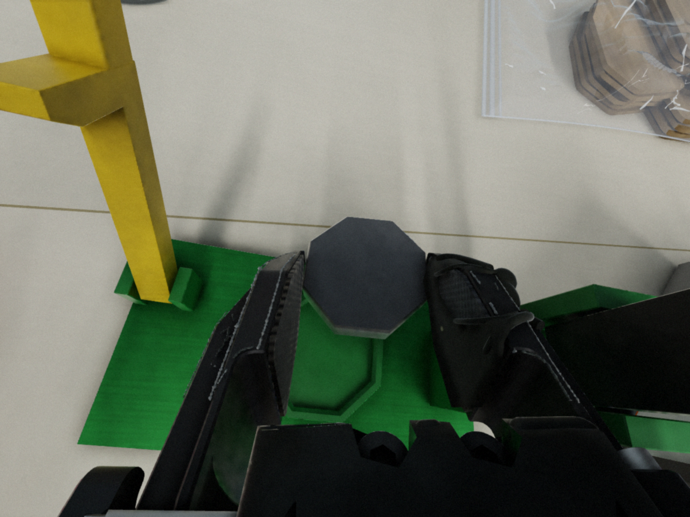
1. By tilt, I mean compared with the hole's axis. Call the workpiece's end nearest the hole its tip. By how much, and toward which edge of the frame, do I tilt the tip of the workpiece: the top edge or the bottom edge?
4° toward the top edge
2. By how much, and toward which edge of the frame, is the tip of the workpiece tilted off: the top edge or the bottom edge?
4° toward the bottom edge
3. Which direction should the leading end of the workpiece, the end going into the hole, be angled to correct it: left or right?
left
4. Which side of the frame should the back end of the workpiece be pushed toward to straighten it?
Right
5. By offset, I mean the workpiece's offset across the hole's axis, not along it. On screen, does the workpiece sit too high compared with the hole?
Yes
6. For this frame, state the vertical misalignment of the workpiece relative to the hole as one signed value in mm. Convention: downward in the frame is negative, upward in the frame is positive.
+25 mm
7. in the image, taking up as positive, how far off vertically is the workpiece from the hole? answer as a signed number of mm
+25 mm
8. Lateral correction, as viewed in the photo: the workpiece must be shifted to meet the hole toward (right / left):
Left
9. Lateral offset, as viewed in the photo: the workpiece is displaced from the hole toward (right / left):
Right
